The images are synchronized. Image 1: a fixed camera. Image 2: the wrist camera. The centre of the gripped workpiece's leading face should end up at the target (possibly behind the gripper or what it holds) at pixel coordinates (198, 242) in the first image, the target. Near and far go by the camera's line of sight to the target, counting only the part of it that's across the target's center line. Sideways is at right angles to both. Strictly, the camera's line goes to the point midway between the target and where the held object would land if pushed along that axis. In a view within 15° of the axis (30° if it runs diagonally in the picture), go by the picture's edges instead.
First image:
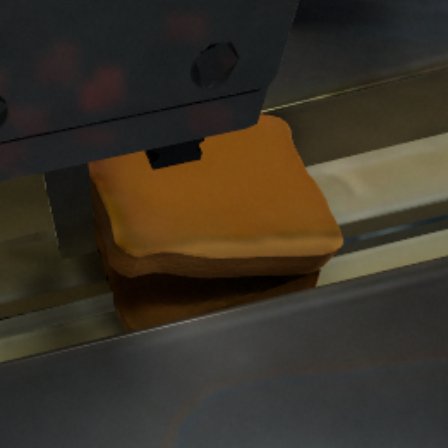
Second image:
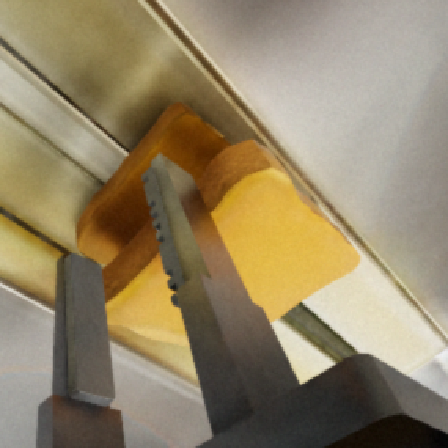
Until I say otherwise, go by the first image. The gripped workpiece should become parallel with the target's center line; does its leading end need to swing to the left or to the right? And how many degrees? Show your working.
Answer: Leading end at (197, 201)
10 mm back along its center line: (205, 181)
If it were straight, that would be at (197, 181)
The difference has a component of 8.9 px to the right
At about 2.72 px/mm, that's 8.9 / 2.72 = 3.3 mm
Its back end leans asin(3.3 / 10) = 19° that way, so its leading end points to the left
Answer: 19° right
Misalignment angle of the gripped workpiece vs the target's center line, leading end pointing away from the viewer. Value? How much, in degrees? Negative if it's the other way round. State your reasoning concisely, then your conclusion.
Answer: Leading end at (197, 201)
10 mm back along its center line: (205, 181)
If it were straight, that would be at (197, 181)
The difference has a component of 0.1 px toward the viewer
At about 1.85 px/mm, that's 0.1 / 1.85 = 0.1 mm
Its back end leans asin(0.1 / 10) = 1° that way, so its leading end points away from the viewer
Answer: 1
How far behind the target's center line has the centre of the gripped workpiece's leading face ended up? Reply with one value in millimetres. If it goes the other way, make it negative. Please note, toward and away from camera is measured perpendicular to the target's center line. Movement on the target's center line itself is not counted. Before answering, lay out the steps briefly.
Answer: The first image: leading end at (197, 201), target at (198, 242)
The second image: leading end at (223, 258), target at (201, 234)
Let g be the gap along the axis, d the offset away from the first image's camera, and s the offset to the right in the first image
s ≈ -0.2 mm
In the first image it looks 15.8 mm out along the axis: 0.67 g + 0.75 d = 15.8
In the second image it looks 3.6 mm across the axis (right is positive): 1.0 d + 0.08 s = 3.6
Solving: g = 19.5 mm, d = 3.6 mm
Answer: 3.6
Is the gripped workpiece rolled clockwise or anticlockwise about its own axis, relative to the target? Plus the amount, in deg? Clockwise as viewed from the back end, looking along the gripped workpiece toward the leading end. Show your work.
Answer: Across its leading end, its midline runs from (80, 200) to (299, 201)
Matched to the target, that would run from (82, 208) to (295, 194)
So it's rolled about 5° clockwise
Answer: 5° clockwise
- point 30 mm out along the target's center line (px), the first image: (197, 187)
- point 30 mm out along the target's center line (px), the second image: (224, 280)
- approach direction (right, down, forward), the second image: [-0.21, -0.58, 0.79]
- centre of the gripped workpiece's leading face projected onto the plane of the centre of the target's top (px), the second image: (209, 230)
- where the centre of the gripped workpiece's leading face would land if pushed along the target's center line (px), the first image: (197, 235)
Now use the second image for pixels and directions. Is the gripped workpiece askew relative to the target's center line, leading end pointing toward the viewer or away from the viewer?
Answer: toward
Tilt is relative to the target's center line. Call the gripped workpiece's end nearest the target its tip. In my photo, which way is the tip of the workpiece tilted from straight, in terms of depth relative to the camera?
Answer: Toward the camera
